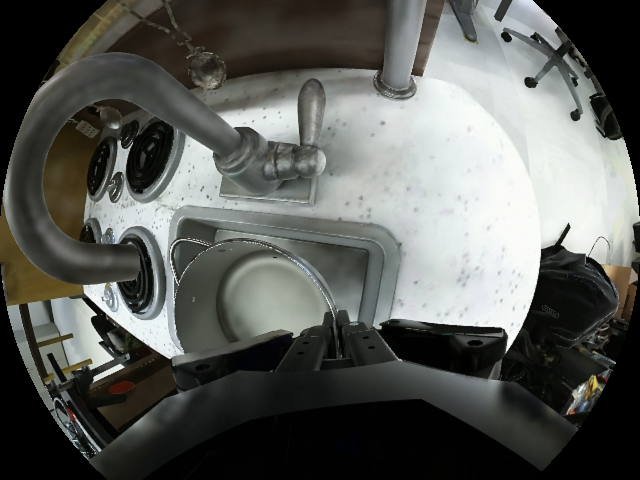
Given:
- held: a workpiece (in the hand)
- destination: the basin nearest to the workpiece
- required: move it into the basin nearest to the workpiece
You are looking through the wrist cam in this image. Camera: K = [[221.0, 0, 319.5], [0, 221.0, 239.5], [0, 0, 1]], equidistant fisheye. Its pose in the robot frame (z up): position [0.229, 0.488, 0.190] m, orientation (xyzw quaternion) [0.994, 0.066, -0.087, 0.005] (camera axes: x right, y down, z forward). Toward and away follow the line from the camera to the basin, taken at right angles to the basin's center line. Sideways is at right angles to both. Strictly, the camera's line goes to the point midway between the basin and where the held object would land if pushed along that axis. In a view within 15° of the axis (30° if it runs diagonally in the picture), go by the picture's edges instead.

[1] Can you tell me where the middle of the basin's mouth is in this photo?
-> (253, 307)

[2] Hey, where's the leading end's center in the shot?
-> (272, 312)

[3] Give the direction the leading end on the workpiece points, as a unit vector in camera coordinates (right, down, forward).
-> [0.13, 0.04, 0.99]

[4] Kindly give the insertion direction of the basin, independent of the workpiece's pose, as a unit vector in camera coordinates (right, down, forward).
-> [0.17, 0.00, 0.98]

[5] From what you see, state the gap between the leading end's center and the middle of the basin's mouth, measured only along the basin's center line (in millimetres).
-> 4.9

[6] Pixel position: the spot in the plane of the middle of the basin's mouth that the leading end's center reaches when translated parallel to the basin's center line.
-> (274, 310)

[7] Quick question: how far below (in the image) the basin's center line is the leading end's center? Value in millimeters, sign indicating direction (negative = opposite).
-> 14.2

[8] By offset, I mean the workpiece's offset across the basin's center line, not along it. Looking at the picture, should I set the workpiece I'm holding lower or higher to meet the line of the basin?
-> higher

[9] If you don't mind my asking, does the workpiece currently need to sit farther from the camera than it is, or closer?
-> farther

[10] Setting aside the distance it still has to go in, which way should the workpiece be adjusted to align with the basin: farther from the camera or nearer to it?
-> Farther

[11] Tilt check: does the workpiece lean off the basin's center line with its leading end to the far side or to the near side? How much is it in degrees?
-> 4 deg to the far side

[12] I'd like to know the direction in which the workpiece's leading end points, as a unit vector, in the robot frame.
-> [-0.04, -0.05, -1.00]

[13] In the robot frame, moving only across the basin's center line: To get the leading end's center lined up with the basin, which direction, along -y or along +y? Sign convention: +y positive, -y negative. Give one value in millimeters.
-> -2.3

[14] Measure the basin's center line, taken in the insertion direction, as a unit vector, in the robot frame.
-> [0.00, 0.00, -1.00]

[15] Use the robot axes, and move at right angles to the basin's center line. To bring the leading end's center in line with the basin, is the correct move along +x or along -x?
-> -x
